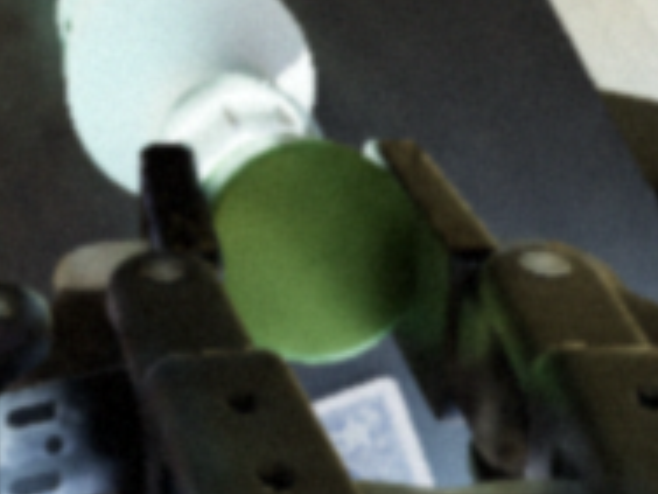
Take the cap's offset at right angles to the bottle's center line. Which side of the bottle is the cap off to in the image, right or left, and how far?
Right, 2.7 mm
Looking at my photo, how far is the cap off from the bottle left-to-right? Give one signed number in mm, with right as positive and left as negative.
+2.7 mm
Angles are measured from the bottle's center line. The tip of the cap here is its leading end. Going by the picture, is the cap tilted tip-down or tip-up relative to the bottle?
tip-down
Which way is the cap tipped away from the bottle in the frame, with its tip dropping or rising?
dropping
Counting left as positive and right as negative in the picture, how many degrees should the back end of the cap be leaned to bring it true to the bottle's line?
-3°
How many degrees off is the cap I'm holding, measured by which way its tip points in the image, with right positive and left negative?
3°
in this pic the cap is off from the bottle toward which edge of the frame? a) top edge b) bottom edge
b
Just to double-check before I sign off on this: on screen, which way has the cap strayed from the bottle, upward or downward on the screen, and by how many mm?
Downward, 3.6 mm
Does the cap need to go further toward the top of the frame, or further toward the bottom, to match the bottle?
Further toward the top
